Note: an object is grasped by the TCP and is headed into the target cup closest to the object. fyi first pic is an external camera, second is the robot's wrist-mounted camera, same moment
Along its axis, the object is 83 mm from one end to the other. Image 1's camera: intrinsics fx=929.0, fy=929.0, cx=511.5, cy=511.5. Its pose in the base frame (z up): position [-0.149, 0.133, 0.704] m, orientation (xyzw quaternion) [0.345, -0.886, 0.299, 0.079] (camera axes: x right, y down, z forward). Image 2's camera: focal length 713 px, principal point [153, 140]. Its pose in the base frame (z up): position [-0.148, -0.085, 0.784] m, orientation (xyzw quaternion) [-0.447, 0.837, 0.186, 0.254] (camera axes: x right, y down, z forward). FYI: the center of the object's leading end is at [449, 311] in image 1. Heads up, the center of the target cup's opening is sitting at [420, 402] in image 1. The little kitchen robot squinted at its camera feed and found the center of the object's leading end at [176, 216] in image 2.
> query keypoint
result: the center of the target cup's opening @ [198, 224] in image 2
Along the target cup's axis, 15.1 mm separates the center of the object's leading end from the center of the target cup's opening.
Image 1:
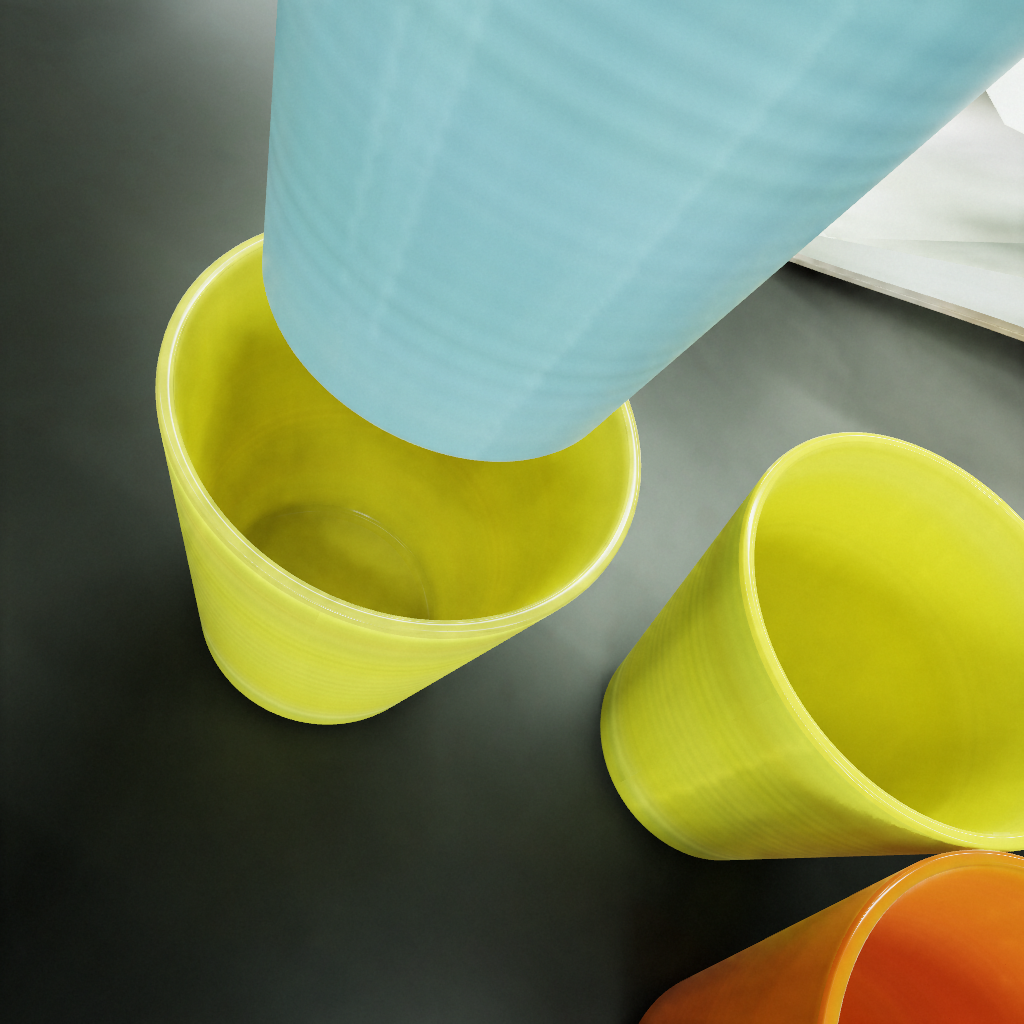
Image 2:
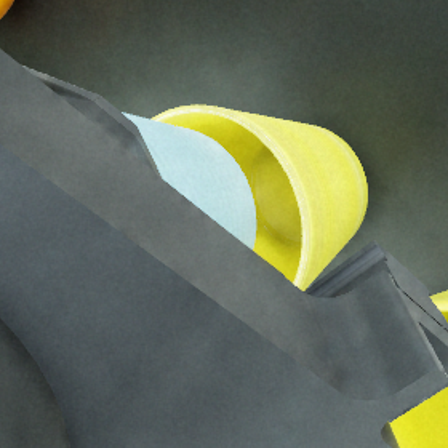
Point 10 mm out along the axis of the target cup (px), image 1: [438, 363]
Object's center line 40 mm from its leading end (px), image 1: [570, 74]
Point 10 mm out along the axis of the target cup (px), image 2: [181, 229]
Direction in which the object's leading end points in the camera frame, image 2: [0.53, -0.05, 0.85]
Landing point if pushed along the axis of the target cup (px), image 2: [202, 208]
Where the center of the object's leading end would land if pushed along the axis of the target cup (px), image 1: [421, 373]

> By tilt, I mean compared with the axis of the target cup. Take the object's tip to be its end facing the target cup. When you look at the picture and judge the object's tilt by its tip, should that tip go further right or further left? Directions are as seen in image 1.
The tip should go further right.

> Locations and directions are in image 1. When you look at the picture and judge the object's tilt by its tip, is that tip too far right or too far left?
The tip is too far left.

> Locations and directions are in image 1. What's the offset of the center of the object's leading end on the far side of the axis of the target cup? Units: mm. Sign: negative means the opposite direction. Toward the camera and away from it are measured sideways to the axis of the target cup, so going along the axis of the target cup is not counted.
5.5

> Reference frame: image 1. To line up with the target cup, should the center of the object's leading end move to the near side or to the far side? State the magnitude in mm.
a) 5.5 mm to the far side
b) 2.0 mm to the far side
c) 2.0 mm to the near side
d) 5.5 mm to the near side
d

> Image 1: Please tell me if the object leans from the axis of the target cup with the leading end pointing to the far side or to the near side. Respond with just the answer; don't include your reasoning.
Near side

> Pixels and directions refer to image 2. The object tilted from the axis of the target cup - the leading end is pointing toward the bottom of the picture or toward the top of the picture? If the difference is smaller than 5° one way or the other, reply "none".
none
